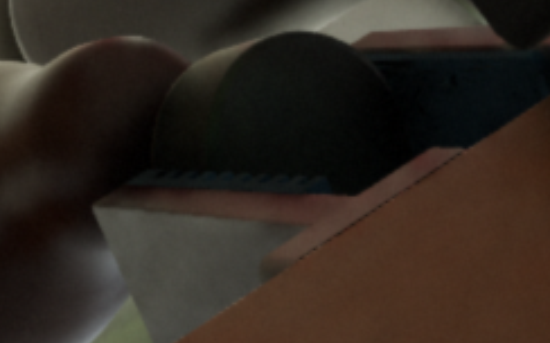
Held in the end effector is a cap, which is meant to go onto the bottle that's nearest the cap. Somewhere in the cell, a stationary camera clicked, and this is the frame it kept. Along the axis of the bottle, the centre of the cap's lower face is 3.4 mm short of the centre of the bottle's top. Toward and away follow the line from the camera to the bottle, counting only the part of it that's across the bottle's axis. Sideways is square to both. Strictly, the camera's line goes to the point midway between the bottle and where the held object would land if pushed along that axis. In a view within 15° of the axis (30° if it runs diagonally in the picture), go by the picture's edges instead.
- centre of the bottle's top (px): x=146, y=122
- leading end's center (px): x=251, y=166
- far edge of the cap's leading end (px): x=335, y=114
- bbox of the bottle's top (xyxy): [73, 45, 218, 200]
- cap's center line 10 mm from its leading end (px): x=294, y=156
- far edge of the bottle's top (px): x=206, y=87
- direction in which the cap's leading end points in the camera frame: [-0.49, 0.18, 0.85]
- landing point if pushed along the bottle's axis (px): x=239, y=172
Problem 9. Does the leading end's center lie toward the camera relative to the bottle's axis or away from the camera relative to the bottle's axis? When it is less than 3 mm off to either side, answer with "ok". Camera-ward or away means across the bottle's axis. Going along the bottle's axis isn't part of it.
away
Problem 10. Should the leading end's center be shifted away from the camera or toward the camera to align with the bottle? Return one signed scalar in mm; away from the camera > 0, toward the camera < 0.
-8.3
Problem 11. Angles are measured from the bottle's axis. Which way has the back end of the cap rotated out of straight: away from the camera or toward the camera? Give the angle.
Away from the camera, 3°
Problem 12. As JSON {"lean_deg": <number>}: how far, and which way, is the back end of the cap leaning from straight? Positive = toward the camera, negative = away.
{"lean_deg": -3}
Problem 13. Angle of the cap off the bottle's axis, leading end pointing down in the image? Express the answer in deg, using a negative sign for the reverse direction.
-9
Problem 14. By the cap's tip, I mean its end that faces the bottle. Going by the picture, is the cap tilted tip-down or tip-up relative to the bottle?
tip-up
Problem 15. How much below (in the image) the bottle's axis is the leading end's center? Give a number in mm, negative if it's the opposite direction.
12.0
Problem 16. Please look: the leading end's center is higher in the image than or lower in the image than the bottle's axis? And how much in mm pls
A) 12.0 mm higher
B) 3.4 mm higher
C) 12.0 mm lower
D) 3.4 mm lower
C
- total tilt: 9 degrees
